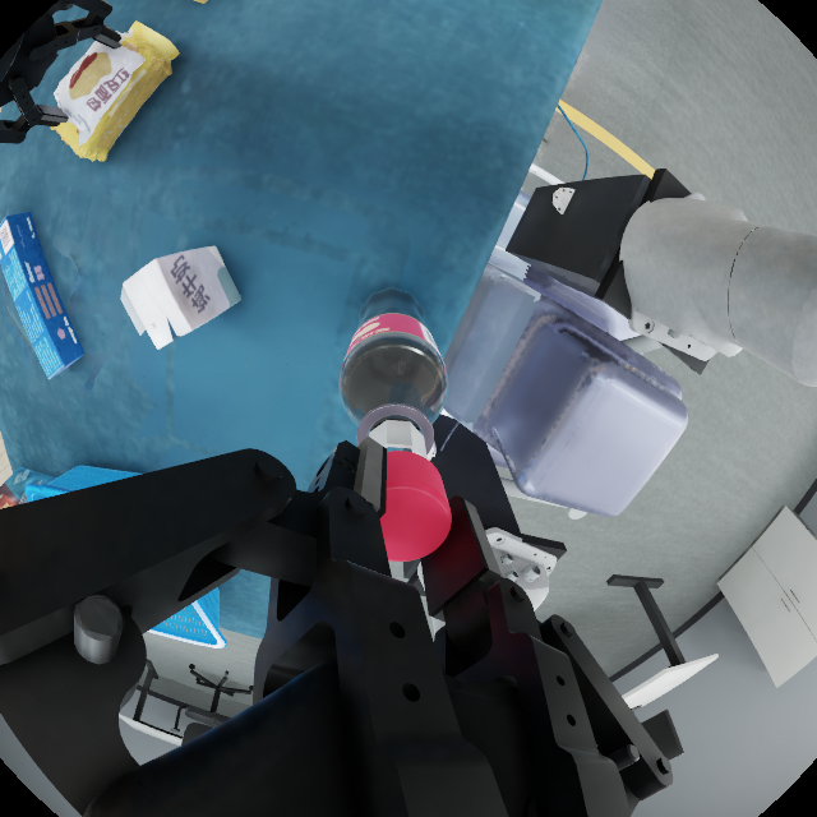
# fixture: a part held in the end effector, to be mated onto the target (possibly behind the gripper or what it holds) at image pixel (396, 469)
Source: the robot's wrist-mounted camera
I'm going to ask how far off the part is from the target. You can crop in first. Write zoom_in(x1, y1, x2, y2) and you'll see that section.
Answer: zoom_in(310, 350, 530, 570)
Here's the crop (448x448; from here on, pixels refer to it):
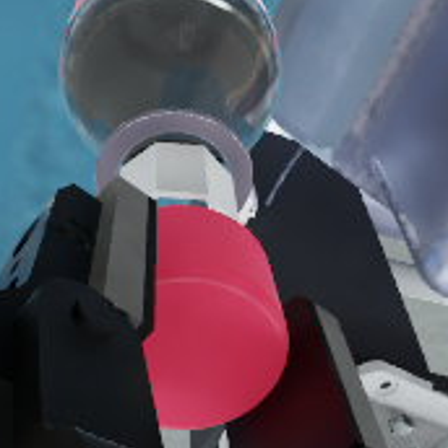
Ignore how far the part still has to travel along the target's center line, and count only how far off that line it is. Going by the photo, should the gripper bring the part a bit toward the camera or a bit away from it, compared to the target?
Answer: A bit away from the camera, 6 mm.
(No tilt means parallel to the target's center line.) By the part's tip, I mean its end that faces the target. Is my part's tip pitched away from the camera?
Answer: Yes.
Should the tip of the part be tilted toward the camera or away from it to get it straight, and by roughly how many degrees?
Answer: Toward the camera, 9.9°
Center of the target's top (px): (176, 241)
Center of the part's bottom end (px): (180, 286)
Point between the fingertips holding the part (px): (191, 312)
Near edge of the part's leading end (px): (176, 204)
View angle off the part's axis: 31.4°
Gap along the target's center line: 20 mm
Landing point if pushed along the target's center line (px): (177, 216)
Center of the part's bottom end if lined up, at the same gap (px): (178, 312)
